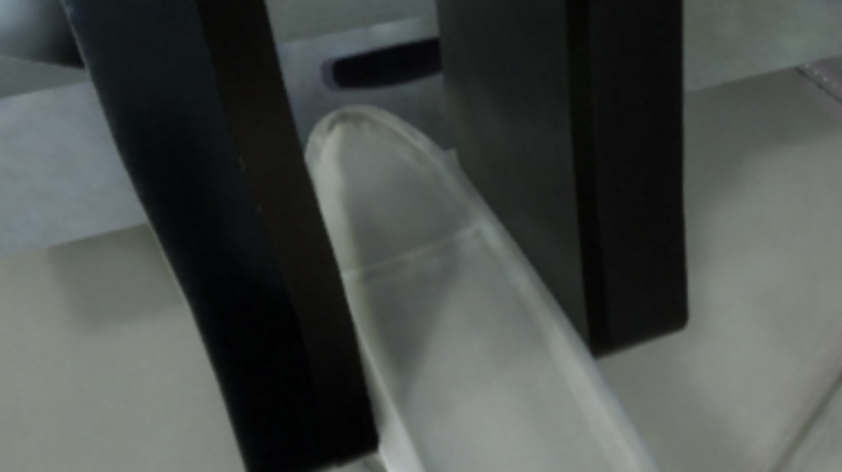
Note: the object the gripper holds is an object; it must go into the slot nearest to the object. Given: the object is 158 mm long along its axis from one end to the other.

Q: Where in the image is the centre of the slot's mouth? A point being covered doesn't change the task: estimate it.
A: (403, 63)

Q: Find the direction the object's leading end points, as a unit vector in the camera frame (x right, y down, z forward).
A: [-0.42, -0.44, 0.79]

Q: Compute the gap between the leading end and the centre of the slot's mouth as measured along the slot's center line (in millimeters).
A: 9 mm

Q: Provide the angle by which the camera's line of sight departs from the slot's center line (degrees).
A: 21 degrees

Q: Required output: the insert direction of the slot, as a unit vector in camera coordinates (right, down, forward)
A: [-0.31, -0.39, 0.87]

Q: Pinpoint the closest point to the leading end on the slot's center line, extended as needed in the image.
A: (418, 93)

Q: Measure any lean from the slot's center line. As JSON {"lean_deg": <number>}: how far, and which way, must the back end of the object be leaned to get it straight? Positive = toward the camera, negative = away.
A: {"lean_deg": 6}

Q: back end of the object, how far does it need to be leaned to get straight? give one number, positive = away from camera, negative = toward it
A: -6°

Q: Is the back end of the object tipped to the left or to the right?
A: right

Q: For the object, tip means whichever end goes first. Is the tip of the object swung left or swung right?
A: It's swung left.

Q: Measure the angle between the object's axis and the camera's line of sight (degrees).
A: 29 degrees

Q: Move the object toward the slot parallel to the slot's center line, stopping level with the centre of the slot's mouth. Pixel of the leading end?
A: (335, 83)

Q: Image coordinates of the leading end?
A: (343, 115)

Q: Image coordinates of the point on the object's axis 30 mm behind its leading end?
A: (448, 325)
